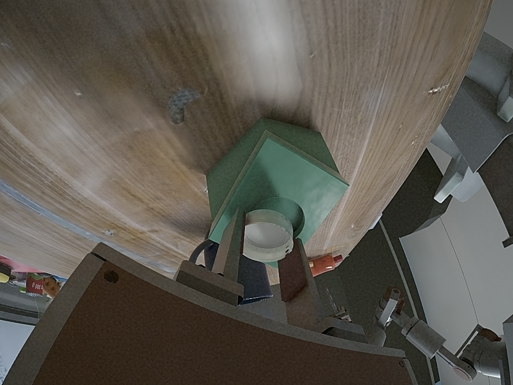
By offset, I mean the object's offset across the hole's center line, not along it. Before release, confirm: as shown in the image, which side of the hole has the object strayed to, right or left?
Left

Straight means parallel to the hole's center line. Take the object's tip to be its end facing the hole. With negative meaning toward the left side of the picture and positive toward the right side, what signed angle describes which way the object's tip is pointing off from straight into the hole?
+8°

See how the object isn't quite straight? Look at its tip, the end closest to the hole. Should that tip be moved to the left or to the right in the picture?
Left

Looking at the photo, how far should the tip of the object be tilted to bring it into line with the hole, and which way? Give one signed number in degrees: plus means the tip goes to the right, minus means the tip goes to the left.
-8°

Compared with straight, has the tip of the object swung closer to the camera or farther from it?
closer

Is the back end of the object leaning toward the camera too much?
No
